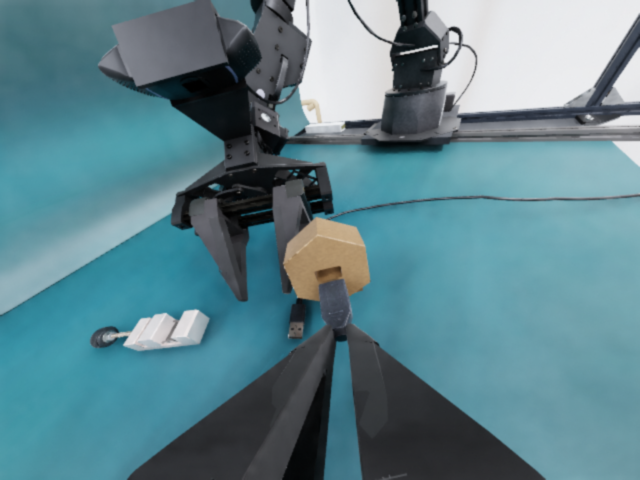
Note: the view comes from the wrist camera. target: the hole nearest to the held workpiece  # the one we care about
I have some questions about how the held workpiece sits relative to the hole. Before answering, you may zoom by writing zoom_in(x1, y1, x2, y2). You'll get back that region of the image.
zoom_in(290, 250, 390, 350)
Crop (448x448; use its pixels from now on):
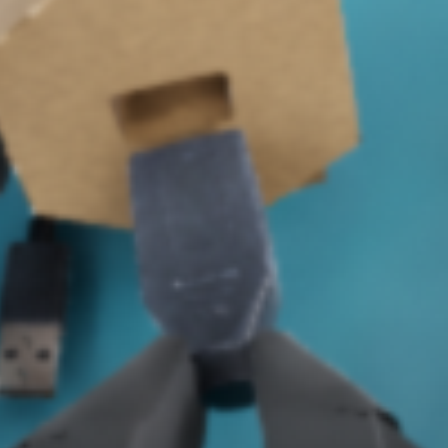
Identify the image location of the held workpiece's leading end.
(189, 156)
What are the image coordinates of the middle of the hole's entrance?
(173, 108)
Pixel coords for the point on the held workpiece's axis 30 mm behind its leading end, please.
(224, 358)
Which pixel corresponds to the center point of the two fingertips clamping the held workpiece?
(223, 364)
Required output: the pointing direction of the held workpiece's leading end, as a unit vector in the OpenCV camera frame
[-0.09, -0.62, 0.78]
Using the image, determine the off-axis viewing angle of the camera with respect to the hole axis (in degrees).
40 deg
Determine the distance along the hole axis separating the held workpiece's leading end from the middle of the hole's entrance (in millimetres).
8 mm
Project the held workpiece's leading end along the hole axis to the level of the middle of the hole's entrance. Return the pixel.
(184, 119)
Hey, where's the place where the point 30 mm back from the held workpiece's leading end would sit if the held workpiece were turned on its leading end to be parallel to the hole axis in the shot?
(215, 337)
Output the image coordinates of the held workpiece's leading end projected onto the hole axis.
(178, 145)
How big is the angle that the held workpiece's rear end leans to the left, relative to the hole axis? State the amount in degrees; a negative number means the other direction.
-1
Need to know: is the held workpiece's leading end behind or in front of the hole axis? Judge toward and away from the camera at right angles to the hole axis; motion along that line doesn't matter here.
Behind
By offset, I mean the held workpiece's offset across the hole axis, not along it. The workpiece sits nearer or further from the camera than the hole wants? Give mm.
Further, 2 mm.
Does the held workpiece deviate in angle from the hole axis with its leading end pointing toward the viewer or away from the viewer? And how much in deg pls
Toward, 9 deg
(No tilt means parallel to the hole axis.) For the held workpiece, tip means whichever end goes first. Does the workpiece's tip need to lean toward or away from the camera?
It needs to lean away from the camera.
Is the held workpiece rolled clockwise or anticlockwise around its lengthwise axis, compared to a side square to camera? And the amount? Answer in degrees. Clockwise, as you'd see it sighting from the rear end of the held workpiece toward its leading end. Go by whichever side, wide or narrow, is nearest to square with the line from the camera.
Anticlockwise, 6 deg
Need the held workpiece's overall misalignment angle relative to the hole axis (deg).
9 deg
